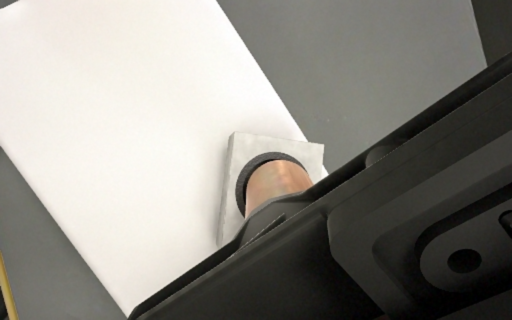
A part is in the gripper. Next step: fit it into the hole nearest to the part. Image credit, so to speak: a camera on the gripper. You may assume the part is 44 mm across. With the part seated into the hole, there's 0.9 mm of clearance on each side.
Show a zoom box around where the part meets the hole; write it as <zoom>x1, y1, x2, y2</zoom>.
<zoom>190, 110, 330, 250</zoom>
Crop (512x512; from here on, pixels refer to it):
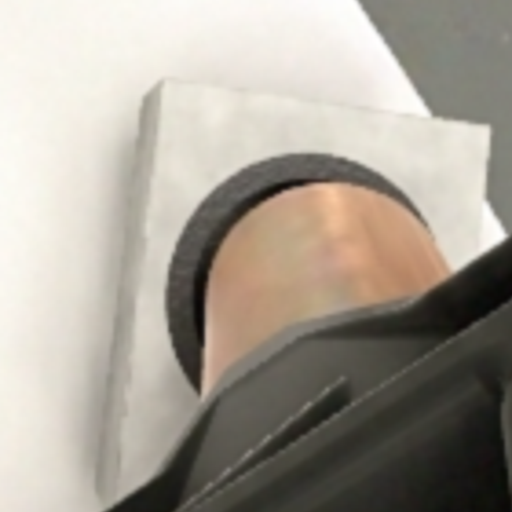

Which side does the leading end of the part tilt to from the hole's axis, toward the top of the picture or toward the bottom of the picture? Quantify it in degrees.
up, 20°

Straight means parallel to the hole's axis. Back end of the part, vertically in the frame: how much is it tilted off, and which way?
20°, down

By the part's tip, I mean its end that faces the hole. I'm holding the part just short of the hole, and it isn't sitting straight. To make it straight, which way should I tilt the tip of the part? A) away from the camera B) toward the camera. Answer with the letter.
B

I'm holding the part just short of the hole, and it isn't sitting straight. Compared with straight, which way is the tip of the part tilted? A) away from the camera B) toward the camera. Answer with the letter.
A

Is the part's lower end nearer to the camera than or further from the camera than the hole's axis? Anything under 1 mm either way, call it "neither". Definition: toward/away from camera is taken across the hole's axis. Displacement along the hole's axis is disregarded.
neither

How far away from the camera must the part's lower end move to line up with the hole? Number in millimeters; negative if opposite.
-0.1
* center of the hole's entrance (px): (310, 298)
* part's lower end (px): (327, 298)
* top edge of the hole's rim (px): (330, 181)
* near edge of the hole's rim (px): (194, 277)
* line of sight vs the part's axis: 22°
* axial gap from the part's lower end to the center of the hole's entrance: 10.5 mm
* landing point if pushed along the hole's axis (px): (311, 295)
